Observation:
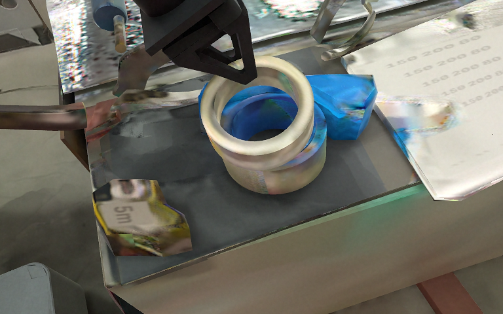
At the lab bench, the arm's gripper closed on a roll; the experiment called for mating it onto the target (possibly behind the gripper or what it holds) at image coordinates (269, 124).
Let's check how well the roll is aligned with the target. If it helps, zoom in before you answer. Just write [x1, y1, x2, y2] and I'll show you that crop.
[130, 40, 360, 270]
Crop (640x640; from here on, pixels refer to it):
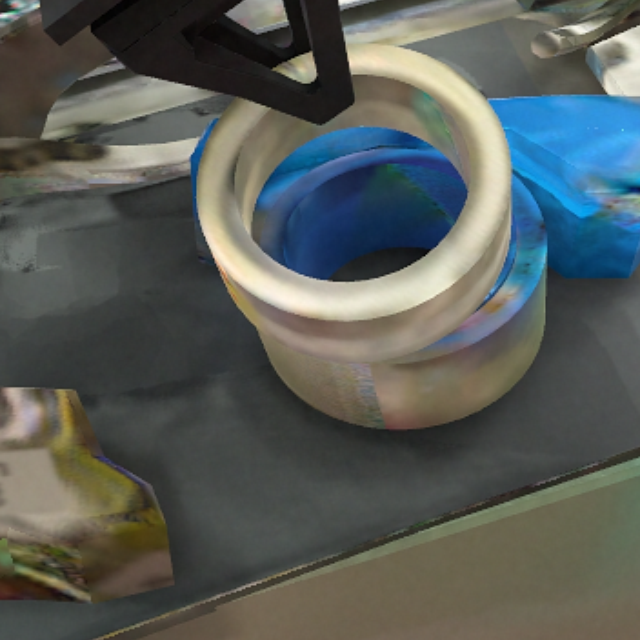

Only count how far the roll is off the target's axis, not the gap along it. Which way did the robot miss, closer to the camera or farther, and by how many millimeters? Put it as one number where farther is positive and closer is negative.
-11 mm

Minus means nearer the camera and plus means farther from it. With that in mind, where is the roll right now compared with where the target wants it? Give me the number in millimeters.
-11 mm

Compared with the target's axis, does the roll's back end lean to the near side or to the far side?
Near side

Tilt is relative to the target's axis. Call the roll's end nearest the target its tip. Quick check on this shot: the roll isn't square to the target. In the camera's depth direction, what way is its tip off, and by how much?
Away from the camera, 6°

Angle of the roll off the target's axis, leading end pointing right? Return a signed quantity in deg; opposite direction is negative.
+4

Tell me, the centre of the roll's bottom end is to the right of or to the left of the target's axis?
Left

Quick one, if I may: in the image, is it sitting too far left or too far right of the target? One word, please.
left

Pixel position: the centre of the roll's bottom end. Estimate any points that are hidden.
(360, 221)

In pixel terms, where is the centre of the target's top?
(387, 235)

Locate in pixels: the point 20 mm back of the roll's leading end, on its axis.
(353, 187)

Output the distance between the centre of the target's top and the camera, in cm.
37.2 cm

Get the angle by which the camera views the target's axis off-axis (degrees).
37°

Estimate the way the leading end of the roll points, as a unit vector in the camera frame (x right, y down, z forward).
[0.13, 0.43, 0.89]

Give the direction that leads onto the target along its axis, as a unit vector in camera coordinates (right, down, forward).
[0.07, 0.54, 0.84]

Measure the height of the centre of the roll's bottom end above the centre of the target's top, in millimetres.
23 mm

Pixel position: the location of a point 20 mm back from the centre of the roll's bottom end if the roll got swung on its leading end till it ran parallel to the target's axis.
(356, 181)

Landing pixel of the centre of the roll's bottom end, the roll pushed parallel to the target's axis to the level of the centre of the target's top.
(364, 263)
